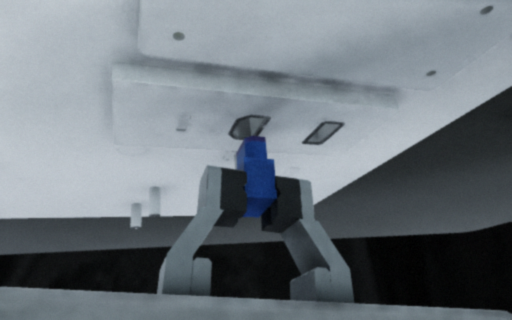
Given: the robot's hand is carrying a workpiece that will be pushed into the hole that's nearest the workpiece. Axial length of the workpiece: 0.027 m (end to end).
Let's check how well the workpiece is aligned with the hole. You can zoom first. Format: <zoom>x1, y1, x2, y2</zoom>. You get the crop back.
<zoom>160, 90, 310, 240</zoom>
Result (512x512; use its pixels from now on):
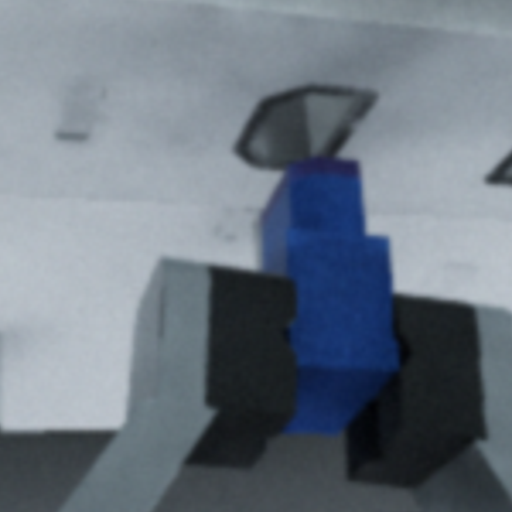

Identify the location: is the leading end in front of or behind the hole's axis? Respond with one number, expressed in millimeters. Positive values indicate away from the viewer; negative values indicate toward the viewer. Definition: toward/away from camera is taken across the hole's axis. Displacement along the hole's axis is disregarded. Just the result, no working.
-2

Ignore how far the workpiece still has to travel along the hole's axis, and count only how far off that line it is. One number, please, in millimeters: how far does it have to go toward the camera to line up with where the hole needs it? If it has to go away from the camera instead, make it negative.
-2 mm

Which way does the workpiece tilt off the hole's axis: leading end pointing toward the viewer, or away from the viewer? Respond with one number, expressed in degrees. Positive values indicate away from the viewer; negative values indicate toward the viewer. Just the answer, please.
6

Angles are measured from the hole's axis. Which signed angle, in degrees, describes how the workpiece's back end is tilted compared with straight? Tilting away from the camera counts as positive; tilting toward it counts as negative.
-6°

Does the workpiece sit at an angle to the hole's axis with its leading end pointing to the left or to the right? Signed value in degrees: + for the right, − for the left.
1

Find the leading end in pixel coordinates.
(305, 193)

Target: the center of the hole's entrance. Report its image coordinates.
(299, 130)

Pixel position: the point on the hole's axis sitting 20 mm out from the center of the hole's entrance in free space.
(314, 277)

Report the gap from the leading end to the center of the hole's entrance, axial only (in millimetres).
10
